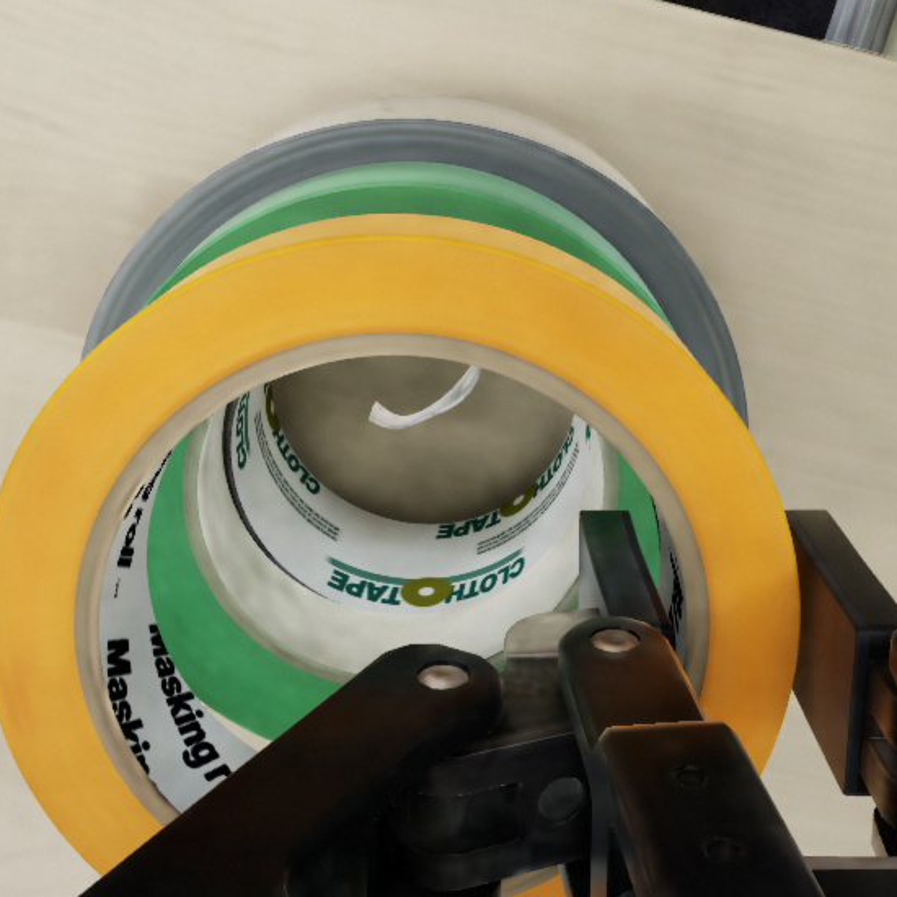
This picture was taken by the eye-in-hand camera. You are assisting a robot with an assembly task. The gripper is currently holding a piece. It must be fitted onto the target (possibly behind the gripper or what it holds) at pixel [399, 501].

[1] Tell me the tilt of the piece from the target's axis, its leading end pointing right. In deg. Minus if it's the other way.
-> 0.0

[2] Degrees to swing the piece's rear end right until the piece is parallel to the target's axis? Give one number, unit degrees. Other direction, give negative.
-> 0.0

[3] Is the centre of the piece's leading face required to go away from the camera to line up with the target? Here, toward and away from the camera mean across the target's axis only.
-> yes

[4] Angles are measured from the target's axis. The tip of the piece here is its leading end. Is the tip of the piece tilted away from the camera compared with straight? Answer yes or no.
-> yes

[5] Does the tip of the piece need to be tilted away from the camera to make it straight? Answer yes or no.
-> no
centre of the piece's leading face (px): (403, 569)
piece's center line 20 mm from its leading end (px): (394, 632)
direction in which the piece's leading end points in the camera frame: [-0.01, -0.23, 0.97]
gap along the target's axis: 40.5 mm
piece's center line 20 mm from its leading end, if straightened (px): (392, 641)
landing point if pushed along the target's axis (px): (419, 463)
